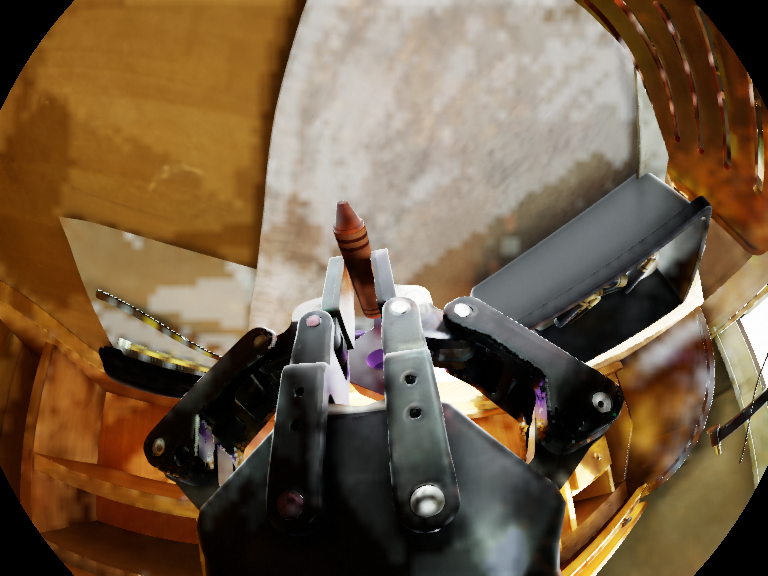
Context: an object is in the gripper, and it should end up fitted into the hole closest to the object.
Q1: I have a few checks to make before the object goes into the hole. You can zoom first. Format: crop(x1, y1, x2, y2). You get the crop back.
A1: crop(290, 210, 450, 370)
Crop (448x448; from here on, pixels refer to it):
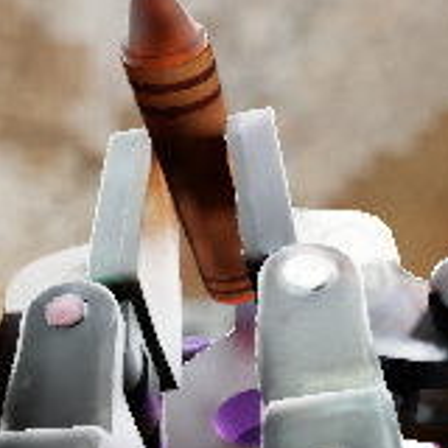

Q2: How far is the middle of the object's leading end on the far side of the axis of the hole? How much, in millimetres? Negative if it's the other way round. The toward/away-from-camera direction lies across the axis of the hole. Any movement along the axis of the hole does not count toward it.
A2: +25.8

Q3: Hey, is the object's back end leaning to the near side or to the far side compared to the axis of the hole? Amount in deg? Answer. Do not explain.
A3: Near side, 4 degrees

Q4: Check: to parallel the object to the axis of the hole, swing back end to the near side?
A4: No

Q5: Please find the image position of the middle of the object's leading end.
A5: (237, 290)

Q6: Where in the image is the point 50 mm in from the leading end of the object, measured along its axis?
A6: (194, 145)

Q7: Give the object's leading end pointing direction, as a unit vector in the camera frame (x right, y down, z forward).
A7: [0.11, 0.53, 0.84]

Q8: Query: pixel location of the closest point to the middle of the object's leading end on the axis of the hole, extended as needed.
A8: (254, 405)
